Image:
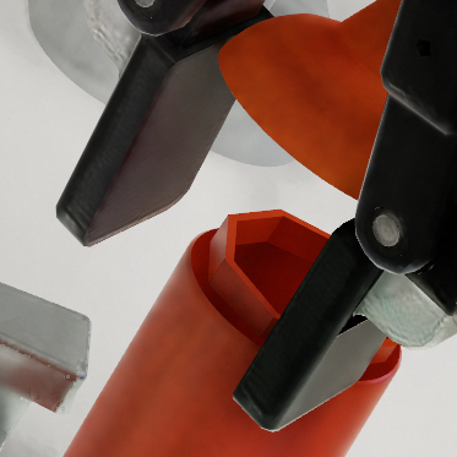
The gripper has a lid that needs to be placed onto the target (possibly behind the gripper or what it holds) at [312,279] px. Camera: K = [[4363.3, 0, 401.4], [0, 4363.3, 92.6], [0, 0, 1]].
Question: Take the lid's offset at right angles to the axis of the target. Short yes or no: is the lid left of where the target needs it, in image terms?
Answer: Yes
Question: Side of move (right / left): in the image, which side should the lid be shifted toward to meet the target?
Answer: Right
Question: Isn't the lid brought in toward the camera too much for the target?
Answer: Yes
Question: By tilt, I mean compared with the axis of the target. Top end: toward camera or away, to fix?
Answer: toward
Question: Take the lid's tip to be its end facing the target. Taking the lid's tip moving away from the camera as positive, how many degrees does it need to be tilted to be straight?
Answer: 9°
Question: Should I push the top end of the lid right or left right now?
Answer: Left
